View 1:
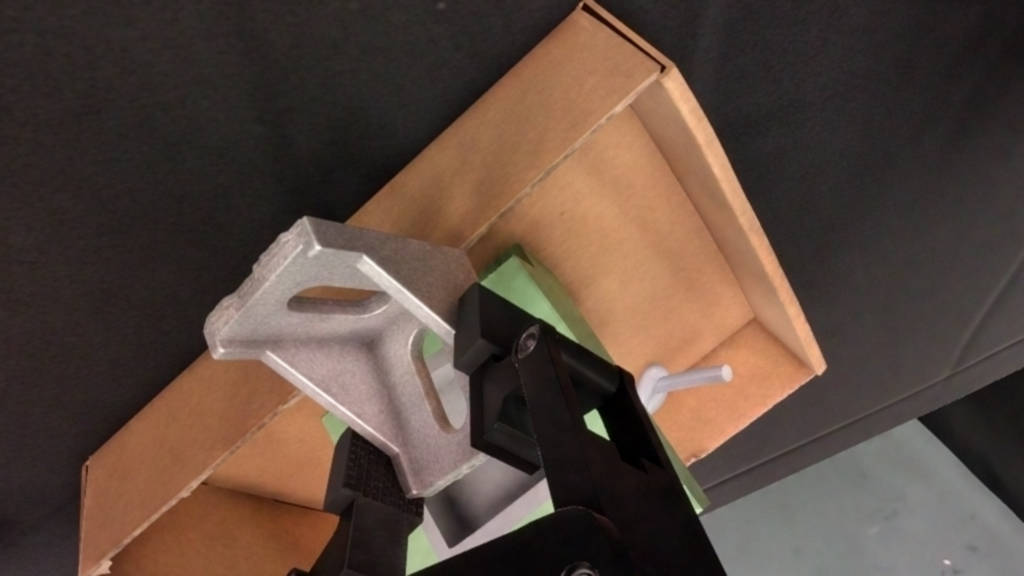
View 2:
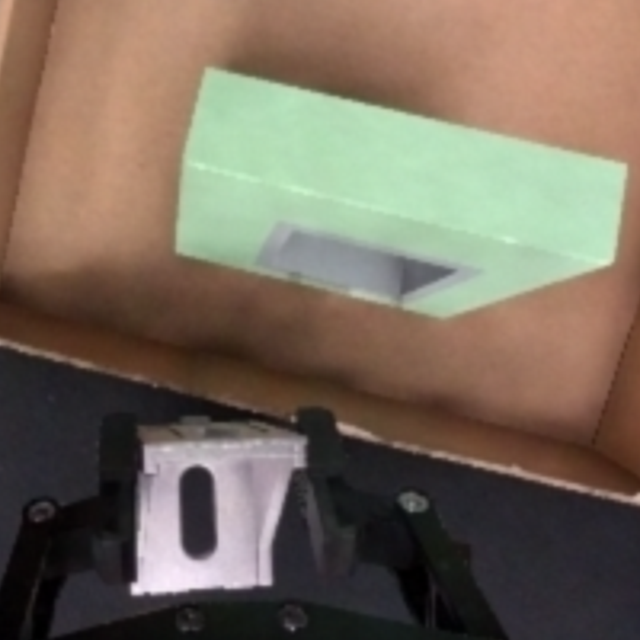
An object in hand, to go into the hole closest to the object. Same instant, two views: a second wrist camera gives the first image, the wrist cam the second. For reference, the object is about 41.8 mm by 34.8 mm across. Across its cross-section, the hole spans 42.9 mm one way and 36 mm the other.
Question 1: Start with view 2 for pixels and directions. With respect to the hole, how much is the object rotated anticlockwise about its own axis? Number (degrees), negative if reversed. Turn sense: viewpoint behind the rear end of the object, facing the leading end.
-8

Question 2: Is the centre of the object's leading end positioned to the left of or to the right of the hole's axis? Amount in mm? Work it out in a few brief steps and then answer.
Leading end at [206, 421], hole at [352, 268]
Gap along the axis ≈ 43.3 mm
Pushed straight in, it lands at [248, 244]
Its miss has a component of 106.8 px to the left
Scale that way ≈ 4.22 px/mm
Offset = 106.8 / 4.22 = 25.3 mm
So: Left, 25.3 mm

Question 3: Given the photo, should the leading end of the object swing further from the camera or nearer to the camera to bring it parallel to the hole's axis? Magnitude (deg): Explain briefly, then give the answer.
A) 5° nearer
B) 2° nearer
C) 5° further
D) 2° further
If it were straight, the object would be seen about 90° from end-on
It's seen about 95° from end-on
Its rear end leans 95 - 90 = 5° further from the camera, so its leading end points nearer to the camera
So: C

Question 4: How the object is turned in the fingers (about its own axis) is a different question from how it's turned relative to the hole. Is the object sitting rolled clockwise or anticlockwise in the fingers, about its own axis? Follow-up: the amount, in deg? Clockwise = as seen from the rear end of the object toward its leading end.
Clockwise, 9°

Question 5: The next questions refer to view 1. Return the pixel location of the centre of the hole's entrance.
[459, 443]

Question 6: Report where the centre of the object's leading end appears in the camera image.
[452, 366]

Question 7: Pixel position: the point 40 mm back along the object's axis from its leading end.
[284, 370]

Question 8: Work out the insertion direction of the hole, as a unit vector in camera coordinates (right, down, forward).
[0.38, 0.21, 0.90]

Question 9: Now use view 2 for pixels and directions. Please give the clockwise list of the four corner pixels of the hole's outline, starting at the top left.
[293, 230], [460, 270], [399, 298], [267, 266]

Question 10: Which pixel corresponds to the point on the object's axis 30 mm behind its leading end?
[211, 555]

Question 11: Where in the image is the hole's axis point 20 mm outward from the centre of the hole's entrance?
[335, 349]

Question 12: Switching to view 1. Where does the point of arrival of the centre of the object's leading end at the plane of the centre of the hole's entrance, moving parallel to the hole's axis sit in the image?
[526, 382]

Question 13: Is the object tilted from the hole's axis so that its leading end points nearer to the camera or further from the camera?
Nearer

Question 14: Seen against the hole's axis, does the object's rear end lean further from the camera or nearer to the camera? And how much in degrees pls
Further, 15°

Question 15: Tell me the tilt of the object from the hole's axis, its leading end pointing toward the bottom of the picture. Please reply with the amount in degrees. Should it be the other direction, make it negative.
-7

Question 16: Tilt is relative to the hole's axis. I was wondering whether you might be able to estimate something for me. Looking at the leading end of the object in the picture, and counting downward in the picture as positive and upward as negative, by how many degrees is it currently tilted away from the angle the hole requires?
-7°

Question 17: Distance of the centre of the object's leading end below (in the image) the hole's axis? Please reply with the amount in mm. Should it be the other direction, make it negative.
-17.7

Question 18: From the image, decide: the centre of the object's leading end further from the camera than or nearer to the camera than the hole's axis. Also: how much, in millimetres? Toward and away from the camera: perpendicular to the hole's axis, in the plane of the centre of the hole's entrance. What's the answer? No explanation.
Nearer, 18.2 mm

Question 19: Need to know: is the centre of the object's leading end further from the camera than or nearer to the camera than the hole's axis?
Nearer
